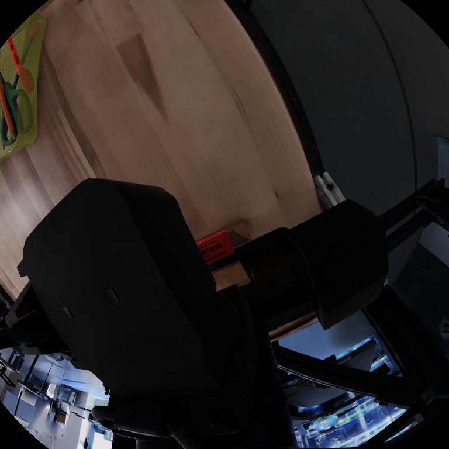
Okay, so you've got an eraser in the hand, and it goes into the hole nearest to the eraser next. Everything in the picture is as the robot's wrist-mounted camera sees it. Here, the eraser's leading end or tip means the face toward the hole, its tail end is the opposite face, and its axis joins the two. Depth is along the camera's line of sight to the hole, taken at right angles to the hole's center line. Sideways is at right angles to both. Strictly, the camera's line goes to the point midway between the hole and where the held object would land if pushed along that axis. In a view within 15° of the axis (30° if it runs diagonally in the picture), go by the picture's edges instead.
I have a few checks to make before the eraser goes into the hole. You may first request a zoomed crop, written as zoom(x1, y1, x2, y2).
zoom(170, 210, 270, 310)
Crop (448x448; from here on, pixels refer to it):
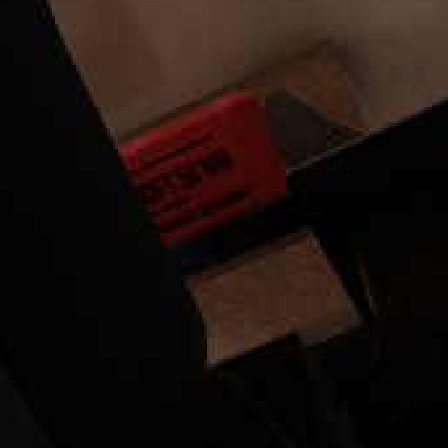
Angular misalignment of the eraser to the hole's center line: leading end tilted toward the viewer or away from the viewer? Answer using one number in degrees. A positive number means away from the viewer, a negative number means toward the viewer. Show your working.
If it were straight, the eraser would be seen about 58° from end-on
It's seen about 63° from end-on
Its tail end leans 63 - 58 = 5° away from the viewer, so its leading end points toward the viewer
Final answer: -5
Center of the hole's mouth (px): (214, 247)
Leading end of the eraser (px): (198, 220)
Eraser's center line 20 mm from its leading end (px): (148, 138)
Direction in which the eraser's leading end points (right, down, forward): [0.45, 0.83, 0.33]
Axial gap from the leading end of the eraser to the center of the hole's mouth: 7.4 mm
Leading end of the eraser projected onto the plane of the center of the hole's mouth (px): (215, 246)
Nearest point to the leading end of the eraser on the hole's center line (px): (197, 220)
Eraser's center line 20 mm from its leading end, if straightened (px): (150, 142)
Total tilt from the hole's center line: 5°
